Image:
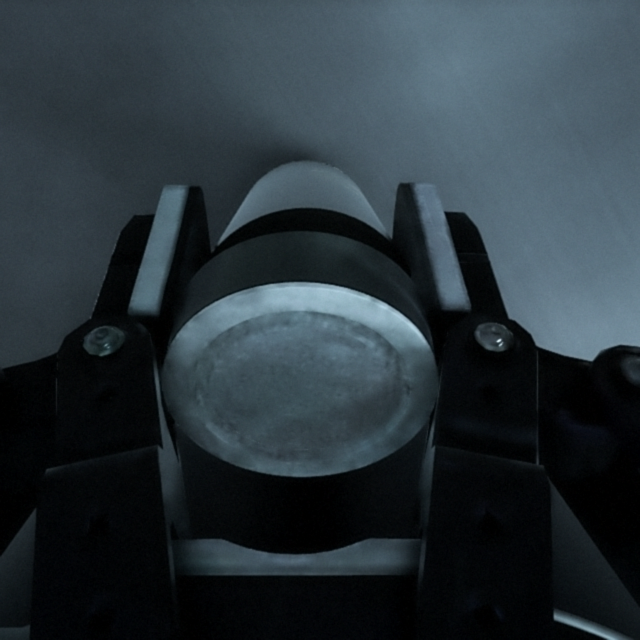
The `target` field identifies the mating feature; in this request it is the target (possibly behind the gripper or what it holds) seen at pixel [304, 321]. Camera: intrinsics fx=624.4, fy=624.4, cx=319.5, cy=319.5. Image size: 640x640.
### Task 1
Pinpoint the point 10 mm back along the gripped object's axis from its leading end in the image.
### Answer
[300, 381]
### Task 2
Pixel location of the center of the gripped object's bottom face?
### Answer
[301, 337]
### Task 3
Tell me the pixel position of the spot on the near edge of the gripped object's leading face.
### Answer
[304, 229]
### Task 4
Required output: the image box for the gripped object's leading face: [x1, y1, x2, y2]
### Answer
[176, 231, 427, 418]
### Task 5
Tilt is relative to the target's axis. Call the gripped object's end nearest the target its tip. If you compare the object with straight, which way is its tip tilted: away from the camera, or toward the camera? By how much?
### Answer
Toward the camera, 21 degrees
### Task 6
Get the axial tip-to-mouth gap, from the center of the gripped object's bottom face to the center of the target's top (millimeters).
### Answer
8 mm
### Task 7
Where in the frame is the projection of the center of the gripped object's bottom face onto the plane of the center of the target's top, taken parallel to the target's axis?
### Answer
[302, 321]
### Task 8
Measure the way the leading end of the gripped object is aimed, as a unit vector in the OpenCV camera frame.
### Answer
[0.00, -0.65, 0.76]
